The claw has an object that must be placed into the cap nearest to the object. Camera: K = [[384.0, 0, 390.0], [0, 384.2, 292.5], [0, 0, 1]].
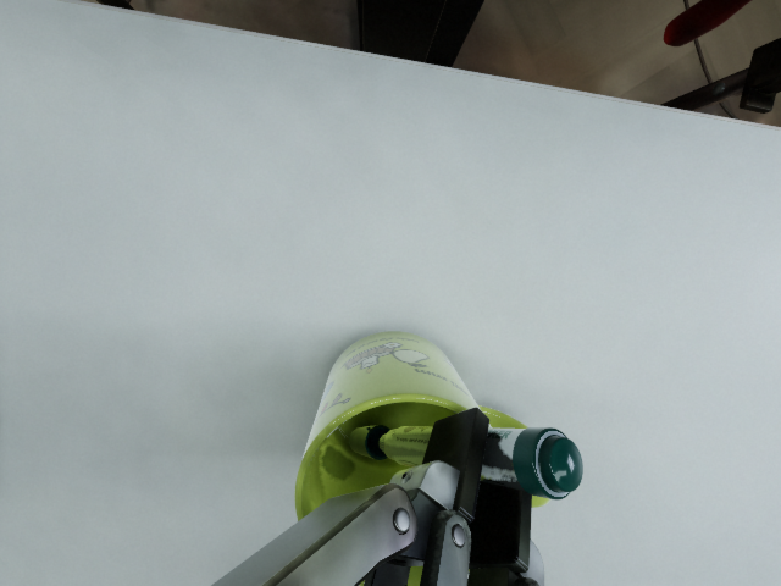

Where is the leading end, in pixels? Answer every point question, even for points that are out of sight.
x=379, y=442

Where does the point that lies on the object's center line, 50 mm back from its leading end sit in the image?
x=436, y=449

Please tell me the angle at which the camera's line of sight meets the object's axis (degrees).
28.7 deg

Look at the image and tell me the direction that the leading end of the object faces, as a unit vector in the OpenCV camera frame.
[-0.50, 0.26, 0.82]

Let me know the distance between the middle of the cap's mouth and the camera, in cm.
22.3 cm

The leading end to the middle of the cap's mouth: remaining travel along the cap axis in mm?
5.6 mm

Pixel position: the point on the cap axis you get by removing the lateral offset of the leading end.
x=384, y=442

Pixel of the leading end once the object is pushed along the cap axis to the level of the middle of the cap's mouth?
x=375, y=441

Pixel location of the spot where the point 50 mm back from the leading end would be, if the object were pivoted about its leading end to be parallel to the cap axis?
x=428, y=447

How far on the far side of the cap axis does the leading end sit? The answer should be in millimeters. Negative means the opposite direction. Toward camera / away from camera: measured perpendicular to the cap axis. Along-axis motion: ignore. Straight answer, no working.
-2.8

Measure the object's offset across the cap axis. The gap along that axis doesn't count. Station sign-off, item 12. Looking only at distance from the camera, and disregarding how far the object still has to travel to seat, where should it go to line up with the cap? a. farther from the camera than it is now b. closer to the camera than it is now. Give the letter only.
a

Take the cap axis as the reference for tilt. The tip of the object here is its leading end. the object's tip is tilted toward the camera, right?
yes
